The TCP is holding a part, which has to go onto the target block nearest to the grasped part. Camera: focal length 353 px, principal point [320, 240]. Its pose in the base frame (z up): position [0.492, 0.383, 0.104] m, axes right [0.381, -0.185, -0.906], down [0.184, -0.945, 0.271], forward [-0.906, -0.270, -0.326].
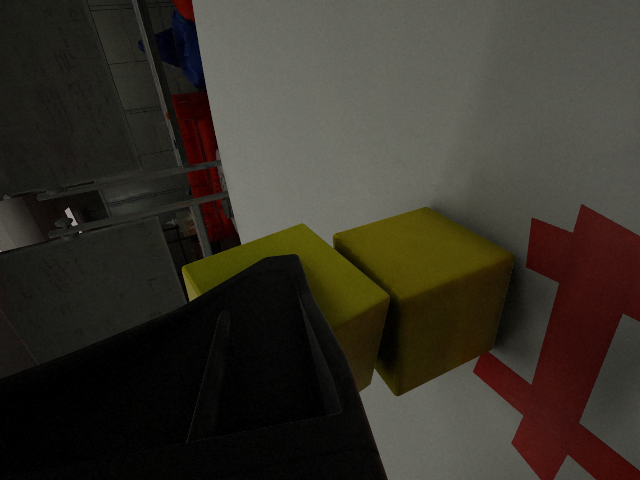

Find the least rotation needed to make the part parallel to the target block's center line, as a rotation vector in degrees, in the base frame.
[-1, -12, 0]
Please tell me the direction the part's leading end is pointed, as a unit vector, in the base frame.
[-0.21, 0.02, -0.98]
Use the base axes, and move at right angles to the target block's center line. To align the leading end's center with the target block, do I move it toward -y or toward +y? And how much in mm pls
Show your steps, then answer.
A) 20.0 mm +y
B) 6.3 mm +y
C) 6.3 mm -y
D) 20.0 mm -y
Move toward the bottom of the picture ≈ 7.0 mm, along [0.48, -0.87, 0.00]
Move away from the viewer ≈ 0.5 mm, along [-0.87, -0.48, 0.00]
y: 7.0 × -0.87 + 0.5 × -0.48 = -6.3 mm
So: C
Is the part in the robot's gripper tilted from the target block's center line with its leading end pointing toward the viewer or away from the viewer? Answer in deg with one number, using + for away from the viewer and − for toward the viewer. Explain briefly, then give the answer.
Leading end at [337, 302]
10 mm back along its center line: [316, 312]
If it were straight, that would be at [314, 310]
The difference has a component of 1.1 px toward the viewer
At about 0.67 px/mm, that's 1.1 / 0.67 = 1.6 mm
Its tail end leans asin(1.6 / 10) = 9° that way, so its leading end points away from the viewer
So: 9
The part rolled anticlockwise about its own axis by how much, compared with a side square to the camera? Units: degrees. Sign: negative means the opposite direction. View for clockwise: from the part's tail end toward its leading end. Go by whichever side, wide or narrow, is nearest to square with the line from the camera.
35
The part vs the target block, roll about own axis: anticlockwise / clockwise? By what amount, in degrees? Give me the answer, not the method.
Clockwise, 8°
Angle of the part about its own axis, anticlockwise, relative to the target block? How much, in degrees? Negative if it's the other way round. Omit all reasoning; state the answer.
-8
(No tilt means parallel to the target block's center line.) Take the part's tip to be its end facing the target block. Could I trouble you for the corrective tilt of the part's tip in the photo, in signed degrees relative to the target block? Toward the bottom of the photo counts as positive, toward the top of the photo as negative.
+7°
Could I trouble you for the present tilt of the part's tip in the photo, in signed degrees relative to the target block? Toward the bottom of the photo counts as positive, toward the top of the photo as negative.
-7°
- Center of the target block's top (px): [361, 312]
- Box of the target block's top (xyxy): [330, 232, 401, 399]
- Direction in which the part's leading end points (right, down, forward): [0.80, -0.32, 0.50]
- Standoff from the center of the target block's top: 8.3 mm
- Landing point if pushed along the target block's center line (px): [355, 295]
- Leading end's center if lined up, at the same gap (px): [343, 319]
